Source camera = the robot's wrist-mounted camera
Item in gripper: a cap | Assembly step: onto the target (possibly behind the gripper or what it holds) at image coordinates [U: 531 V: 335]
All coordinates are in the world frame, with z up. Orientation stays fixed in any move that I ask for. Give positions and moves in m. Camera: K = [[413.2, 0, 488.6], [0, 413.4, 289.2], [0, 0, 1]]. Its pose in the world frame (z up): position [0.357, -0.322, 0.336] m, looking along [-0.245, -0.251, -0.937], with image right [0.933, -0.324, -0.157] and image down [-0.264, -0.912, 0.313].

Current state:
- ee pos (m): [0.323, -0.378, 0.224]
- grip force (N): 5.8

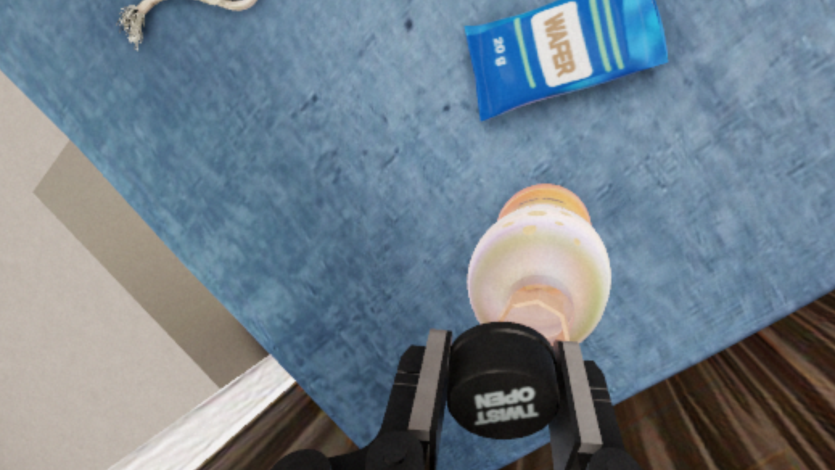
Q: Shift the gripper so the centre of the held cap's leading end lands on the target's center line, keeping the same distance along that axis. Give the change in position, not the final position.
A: [0.007, -0.004, 0.000]
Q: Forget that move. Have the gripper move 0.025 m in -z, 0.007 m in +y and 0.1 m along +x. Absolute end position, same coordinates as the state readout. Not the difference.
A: [0.423, -0.371, 0.199]
